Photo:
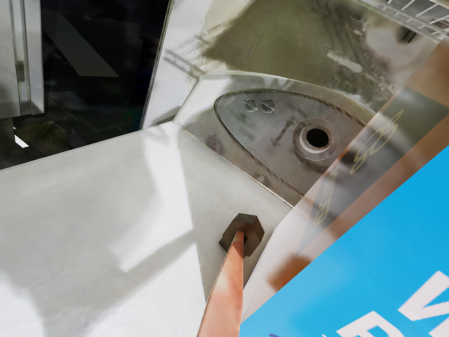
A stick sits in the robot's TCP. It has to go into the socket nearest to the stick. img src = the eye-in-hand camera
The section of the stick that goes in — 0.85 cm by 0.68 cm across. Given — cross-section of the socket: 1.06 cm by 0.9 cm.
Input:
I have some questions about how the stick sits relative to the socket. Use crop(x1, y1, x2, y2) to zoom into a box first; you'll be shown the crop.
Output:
crop(190, 190, 290, 290)
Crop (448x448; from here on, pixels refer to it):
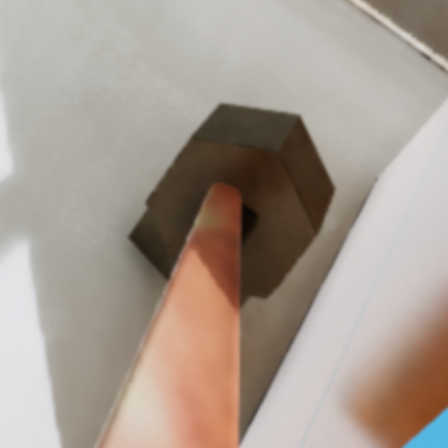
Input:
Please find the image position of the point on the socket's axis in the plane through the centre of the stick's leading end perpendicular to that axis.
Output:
[226, 223]
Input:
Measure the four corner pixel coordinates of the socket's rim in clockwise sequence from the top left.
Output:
[219, 185], [263, 218], [238, 252], [195, 218]
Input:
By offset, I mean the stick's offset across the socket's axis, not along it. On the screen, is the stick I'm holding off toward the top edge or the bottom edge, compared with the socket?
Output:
top
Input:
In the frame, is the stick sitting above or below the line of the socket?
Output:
Above
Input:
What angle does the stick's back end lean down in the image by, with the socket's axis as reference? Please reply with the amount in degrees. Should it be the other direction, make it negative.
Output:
3
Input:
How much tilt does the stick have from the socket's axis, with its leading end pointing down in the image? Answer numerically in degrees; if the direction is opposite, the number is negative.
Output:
-3
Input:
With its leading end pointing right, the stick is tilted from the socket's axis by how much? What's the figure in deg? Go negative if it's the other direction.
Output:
-8
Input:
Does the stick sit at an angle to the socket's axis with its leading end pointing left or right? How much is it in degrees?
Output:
left, 8 deg
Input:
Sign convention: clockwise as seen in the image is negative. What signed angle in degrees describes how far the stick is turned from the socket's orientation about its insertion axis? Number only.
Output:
15
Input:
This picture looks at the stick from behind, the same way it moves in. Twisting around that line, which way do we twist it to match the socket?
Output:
Clockwise.
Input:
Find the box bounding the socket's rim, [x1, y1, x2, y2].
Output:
[195, 185, 263, 252]
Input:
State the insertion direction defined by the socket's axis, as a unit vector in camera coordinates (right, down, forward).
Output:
[0.30, -0.09, 0.95]
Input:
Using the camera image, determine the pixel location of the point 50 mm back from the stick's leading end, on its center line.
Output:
[192, 340]
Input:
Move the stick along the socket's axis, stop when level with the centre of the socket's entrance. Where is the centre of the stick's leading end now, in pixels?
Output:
[226, 193]
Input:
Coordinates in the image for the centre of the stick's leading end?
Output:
[223, 198]
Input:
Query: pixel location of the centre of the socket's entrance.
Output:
[228, 218]
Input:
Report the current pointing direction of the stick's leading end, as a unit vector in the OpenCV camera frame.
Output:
[0.16, -0.14, 0.98]
